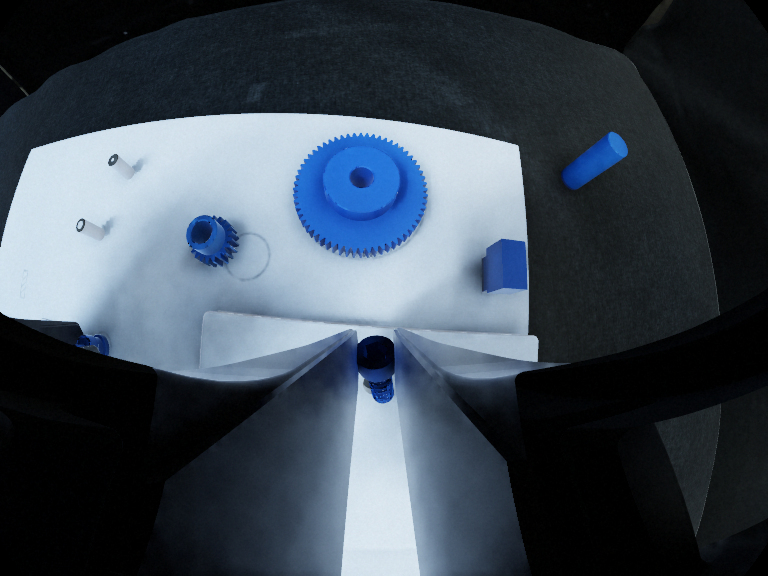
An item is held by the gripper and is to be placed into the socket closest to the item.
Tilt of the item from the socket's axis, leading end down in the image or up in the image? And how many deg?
down, 37 deg
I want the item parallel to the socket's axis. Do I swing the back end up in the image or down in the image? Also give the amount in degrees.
down, 37 deg
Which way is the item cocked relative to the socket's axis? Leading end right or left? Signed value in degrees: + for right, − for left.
10
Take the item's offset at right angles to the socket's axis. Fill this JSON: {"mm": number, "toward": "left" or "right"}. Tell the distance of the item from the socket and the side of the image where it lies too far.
{"mm": 2.4, "toward": "right"}
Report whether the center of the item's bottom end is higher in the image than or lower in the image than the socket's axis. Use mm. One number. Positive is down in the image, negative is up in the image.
2.4
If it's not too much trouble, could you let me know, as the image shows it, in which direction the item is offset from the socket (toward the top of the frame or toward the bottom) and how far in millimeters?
Toward the bottom of the frame, 2.4 mm
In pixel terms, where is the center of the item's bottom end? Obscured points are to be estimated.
[383, 393]
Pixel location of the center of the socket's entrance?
[374, 383]
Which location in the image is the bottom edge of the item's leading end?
[382, 403]
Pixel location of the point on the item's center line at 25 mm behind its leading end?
[376, 357]
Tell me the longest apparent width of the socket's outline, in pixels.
22 px
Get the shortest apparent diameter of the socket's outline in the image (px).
21 px
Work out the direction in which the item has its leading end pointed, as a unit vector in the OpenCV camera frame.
[0.08, 0.72, 0.69]
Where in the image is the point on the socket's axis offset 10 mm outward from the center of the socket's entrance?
[376, 387]
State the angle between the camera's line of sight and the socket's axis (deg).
10 deg
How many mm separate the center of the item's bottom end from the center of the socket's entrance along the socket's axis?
Can't tell exactly when looking along the axis: probably 3 to 17 mm. A side view would help.
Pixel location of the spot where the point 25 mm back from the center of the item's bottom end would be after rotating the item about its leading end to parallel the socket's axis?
[392, 408]
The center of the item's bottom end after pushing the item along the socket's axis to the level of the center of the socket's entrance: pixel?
[380, 389]
